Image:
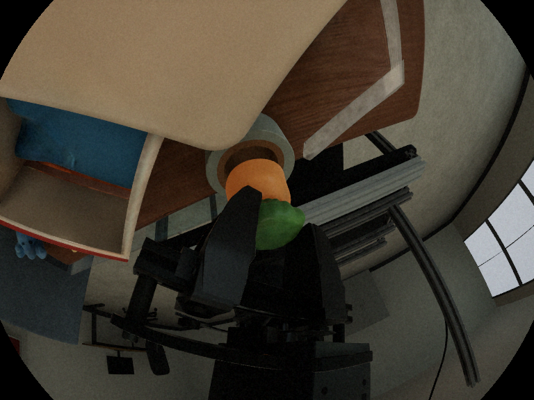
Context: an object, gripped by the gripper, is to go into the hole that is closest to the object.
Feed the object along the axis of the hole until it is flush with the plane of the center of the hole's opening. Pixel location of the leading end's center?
x=248, y=162
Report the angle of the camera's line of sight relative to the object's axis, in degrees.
37°
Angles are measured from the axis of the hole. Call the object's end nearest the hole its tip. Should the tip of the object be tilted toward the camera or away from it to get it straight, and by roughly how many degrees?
Toward the camera, 9°
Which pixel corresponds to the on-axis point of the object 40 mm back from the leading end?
x=272, y=233
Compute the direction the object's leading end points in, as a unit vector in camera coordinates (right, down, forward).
[-0.23, -0.62, 0.75]
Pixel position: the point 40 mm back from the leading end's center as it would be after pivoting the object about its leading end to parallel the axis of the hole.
x=273, y=240
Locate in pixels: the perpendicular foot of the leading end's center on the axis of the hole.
x=259, y=193
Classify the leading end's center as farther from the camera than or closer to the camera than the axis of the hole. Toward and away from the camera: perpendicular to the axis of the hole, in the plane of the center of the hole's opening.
Closer
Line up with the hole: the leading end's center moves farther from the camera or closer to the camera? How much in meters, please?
Farther, 0.008 m
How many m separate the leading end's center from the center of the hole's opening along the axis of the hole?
0.024 m
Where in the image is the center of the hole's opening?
x=251, y=170
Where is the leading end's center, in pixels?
x=256, y=185
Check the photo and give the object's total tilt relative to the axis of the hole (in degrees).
9°
